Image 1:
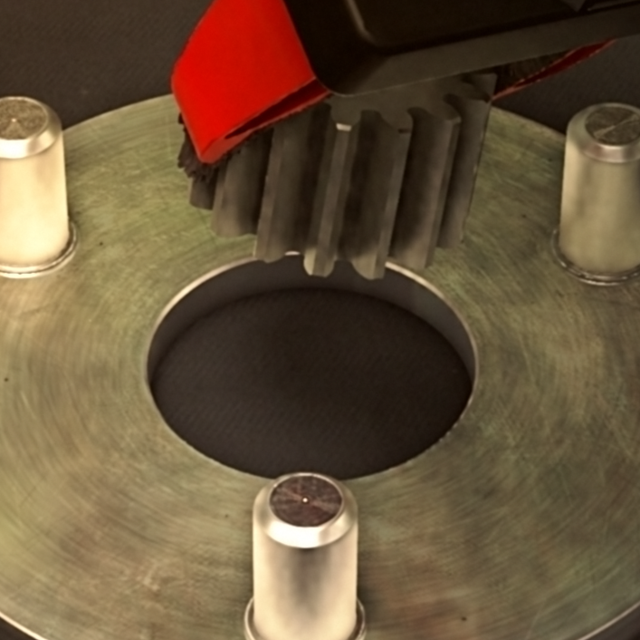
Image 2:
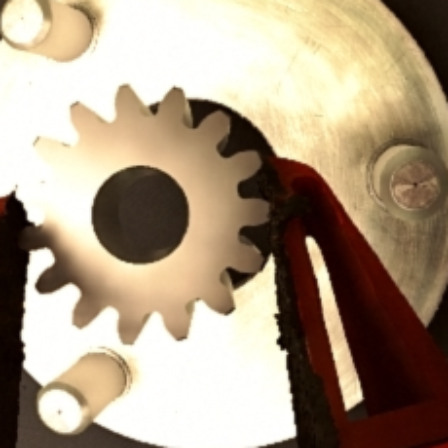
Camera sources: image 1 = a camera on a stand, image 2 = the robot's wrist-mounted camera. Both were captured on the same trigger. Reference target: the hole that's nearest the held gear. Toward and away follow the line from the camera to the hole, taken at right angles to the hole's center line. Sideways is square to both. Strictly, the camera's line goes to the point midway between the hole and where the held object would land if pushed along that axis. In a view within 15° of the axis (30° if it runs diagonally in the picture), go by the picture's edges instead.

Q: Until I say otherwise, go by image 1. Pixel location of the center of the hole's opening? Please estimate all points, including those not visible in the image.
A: (311, 361)
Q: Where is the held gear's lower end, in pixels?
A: (326, 201)
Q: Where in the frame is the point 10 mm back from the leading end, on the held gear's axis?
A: (336, 144)
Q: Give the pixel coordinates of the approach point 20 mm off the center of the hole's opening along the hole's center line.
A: (312, 265)
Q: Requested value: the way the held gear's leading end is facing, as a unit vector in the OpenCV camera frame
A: [-0.15, 0.81, 0.57]
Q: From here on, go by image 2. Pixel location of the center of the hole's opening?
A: (183, 201)
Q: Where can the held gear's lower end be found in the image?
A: (156, 211)
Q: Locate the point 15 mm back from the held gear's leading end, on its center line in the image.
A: (147, 213)
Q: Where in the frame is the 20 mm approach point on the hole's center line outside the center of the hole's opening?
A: (159, 210)
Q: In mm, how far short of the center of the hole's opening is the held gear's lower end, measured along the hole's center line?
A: 31.1 mm
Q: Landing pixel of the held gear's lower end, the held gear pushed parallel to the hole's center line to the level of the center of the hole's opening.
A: (194, 197)
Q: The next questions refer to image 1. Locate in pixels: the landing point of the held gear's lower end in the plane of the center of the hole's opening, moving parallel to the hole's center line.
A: (324, 353)
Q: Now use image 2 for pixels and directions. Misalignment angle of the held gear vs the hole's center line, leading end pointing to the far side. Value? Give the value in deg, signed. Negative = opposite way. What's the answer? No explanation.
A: 13
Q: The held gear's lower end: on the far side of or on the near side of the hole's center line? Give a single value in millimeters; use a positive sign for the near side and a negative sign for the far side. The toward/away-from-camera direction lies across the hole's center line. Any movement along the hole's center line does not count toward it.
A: 2.8
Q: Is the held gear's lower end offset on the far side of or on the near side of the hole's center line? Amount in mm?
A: near side, 2.8 mm
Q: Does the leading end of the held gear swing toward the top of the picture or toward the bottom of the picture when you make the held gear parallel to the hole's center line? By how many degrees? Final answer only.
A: up, 1°
